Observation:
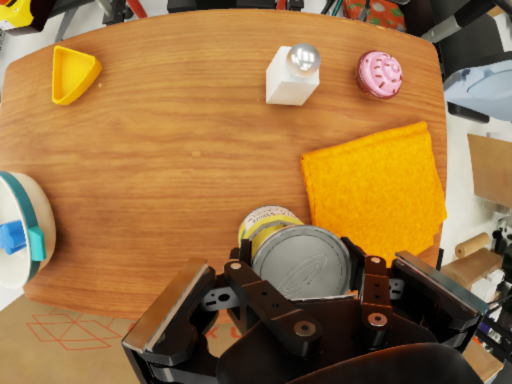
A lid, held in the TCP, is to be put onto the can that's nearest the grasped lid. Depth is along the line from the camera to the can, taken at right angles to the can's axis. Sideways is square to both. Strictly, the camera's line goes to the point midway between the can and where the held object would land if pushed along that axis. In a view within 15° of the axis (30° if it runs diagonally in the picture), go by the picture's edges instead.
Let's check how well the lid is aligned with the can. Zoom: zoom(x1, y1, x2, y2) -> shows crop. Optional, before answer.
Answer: zoom(220, 190, 400, 370)
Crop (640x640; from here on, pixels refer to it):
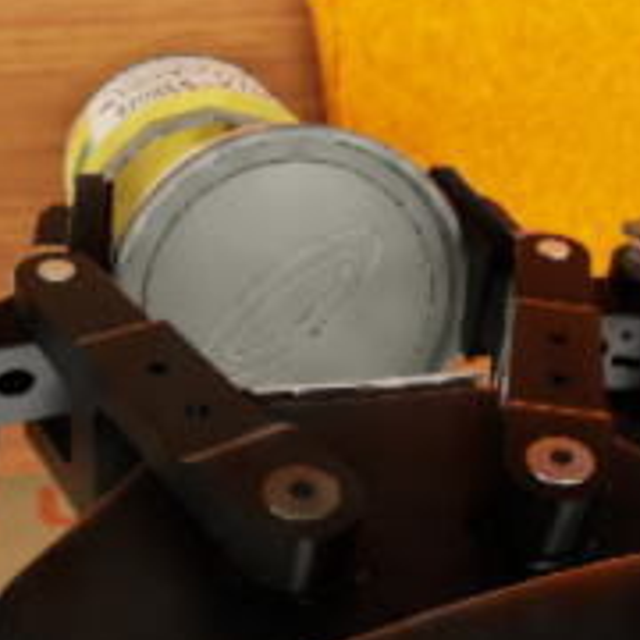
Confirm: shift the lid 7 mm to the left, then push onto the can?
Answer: Not yet. Tilt the lid's back end 11.5° further from the camera, pivoting on its leading end. Then make that move, and push it straight on.
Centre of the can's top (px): (212, 237)
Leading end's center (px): (281, 291)
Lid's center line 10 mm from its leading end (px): (291, 306)
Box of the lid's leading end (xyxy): [109, 122, 441, 444]
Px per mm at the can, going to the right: 4.5
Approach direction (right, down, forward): [-0.08, -0.13, 0.99]
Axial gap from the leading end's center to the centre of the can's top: 35 mm
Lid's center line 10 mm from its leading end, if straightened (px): (295, 315)
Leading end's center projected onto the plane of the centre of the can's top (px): (242, 222)
